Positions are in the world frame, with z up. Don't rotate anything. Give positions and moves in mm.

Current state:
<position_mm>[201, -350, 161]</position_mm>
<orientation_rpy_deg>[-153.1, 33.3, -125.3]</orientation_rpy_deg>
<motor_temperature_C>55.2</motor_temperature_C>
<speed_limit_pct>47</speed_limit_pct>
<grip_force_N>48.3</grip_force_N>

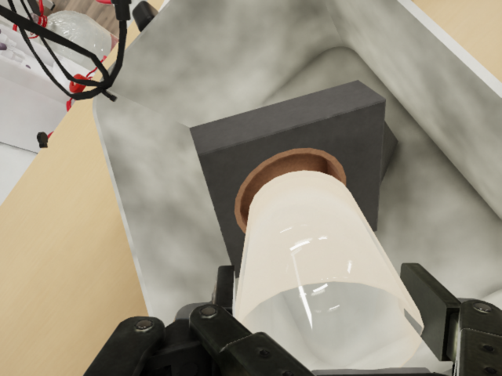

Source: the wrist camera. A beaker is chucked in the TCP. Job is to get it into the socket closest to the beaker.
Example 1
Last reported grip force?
48.3 N
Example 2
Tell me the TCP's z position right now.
161
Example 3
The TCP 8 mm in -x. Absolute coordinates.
[193, -350, 161]
